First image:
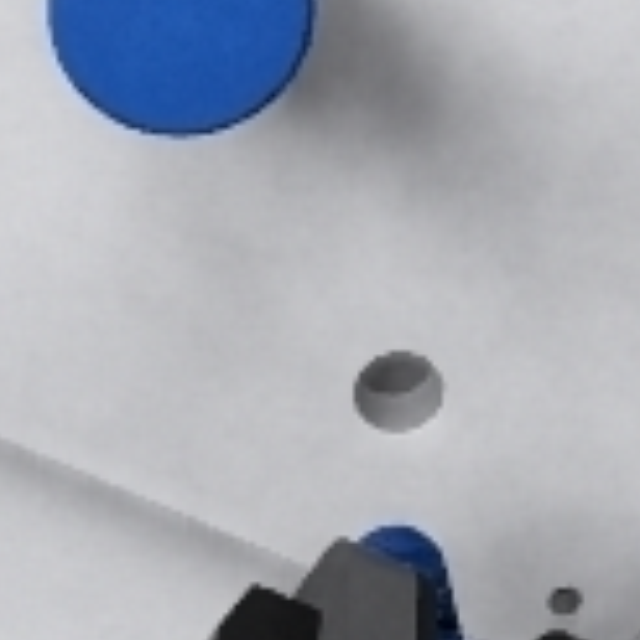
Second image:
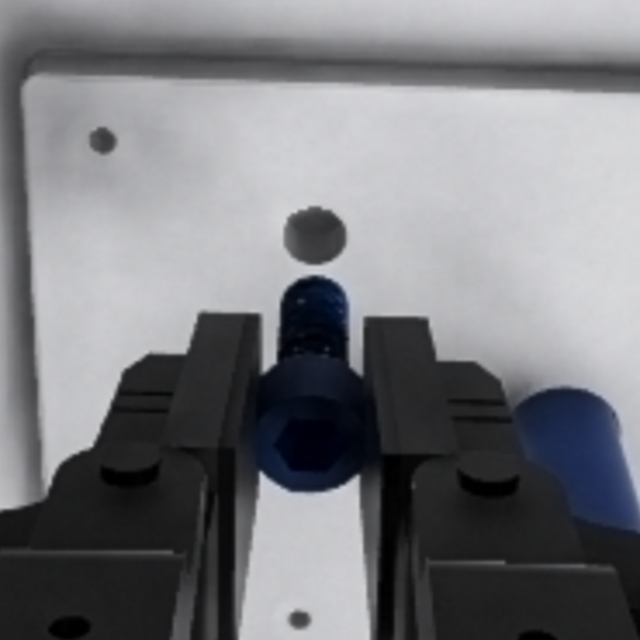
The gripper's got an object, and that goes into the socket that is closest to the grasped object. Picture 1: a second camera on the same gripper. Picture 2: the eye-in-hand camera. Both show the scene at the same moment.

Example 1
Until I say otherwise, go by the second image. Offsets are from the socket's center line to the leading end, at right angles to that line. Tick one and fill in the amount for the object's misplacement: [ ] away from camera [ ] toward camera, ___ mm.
Toward camera, 4.4 mm

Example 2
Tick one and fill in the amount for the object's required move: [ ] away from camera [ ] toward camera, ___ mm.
Away from camera, 4.4 mm
